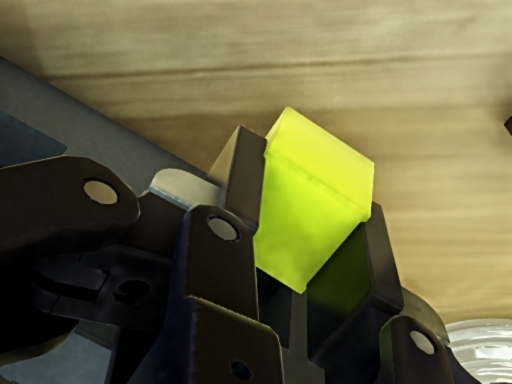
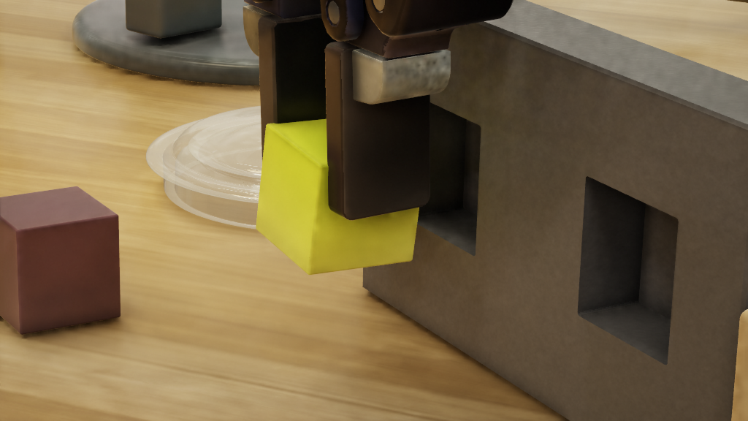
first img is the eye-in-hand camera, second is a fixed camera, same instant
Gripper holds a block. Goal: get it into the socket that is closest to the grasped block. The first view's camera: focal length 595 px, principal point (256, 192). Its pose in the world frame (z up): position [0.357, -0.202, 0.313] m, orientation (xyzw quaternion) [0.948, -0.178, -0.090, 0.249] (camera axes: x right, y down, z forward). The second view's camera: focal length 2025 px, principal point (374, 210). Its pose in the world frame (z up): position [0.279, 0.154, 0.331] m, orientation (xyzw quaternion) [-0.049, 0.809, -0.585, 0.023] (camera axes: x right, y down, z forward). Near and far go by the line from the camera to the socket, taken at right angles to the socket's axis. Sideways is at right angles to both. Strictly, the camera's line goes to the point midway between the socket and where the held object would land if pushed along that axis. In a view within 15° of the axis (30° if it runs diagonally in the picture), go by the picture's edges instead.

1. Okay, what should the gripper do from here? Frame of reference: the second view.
Twist the block 6° counterclockwise, as seen from its tail end. Move the block 1.9 mm to the far side. Then push it straight in.

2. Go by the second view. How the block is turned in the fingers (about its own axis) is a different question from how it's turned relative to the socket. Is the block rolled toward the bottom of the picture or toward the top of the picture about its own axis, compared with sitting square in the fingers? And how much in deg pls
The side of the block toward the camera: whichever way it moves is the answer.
7° down

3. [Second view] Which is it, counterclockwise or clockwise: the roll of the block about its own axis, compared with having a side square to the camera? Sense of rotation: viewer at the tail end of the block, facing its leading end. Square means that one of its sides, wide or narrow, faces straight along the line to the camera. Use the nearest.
Clockwise

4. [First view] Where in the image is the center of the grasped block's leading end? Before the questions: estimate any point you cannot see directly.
(264, 235)

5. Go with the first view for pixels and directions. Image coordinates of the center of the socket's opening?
(241, 280)

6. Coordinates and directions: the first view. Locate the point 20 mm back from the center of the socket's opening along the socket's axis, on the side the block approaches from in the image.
(283, 226)

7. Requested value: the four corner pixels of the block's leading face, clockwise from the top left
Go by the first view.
(233, 183), (314, 235), (301, 295), (206, 236)

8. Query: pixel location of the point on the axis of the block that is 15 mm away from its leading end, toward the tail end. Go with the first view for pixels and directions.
(298, 192)

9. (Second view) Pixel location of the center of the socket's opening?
(442, 173)

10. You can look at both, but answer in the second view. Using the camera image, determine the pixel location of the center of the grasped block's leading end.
(390, 186)

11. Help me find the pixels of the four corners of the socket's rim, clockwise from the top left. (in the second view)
(409, 92), (481, 126), (475, 256), (406, 217)

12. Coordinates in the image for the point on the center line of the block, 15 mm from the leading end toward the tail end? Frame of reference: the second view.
(332, 193)

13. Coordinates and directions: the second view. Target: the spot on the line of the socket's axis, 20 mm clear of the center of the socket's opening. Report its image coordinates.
(365, 185)

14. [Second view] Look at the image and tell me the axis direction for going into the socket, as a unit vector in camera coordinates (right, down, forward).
[0.87, -0.14, 0.48]

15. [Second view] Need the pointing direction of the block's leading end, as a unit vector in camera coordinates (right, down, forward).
[0.86, -0.10, 0.50]

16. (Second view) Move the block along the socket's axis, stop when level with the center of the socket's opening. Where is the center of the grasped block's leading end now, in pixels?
(447, 177)

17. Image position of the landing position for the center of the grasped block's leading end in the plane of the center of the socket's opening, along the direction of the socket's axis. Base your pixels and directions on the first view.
(234, 275)
